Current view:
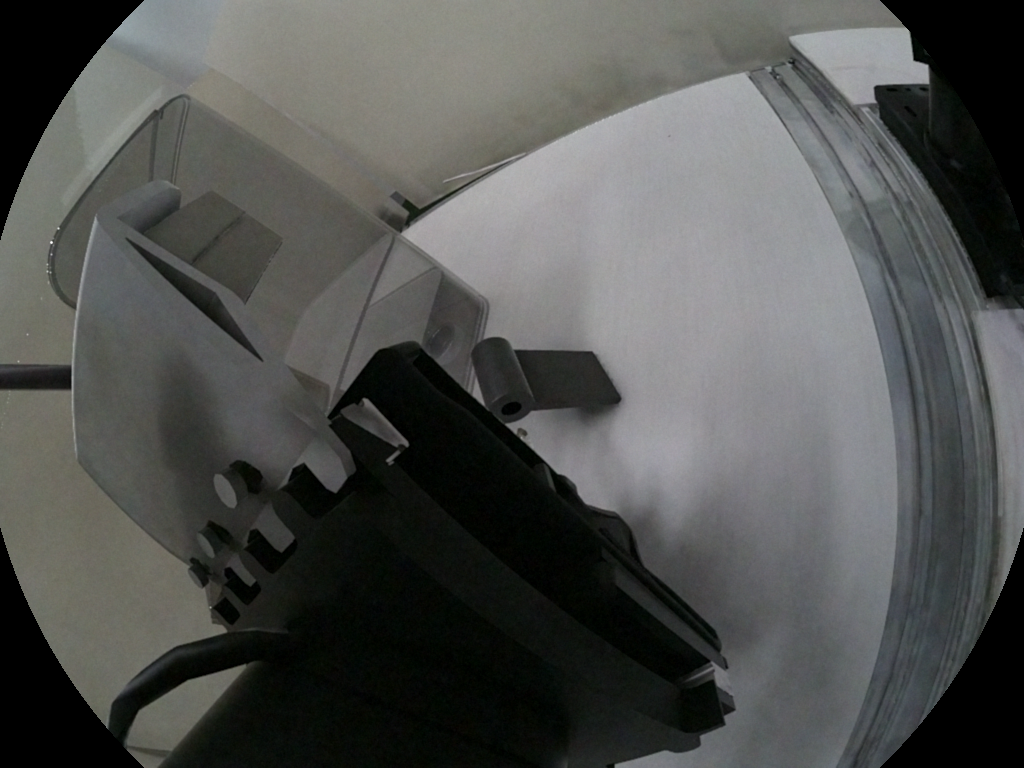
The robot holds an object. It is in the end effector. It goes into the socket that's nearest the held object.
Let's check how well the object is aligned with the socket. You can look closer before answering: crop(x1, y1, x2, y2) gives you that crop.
crop(450, 380, 550, 480)
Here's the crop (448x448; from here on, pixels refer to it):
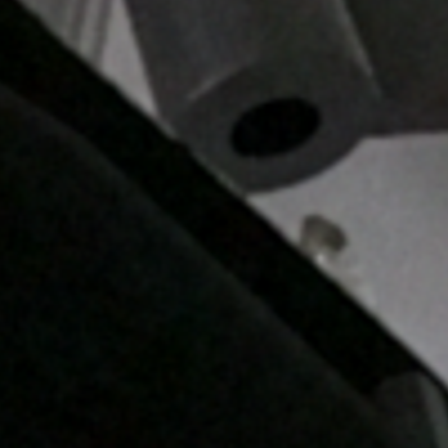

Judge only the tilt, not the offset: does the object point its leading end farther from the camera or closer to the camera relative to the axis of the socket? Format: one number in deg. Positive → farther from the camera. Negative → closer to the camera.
+7

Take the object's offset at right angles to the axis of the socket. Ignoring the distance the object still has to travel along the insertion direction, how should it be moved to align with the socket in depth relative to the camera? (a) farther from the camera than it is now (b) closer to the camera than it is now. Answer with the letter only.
b

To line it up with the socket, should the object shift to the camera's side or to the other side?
the camera's side

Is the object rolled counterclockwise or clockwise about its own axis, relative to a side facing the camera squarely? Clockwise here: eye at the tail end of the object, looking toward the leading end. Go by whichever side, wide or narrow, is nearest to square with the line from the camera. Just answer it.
Clockwise

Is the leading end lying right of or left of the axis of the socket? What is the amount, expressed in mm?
Right, 0.4 mm
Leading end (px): (311, 219)
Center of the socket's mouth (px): (275, 128)
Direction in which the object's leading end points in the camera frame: [-0.26, -0.62, 0.74]
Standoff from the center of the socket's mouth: 8.1 mm
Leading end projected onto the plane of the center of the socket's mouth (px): (291, 164)
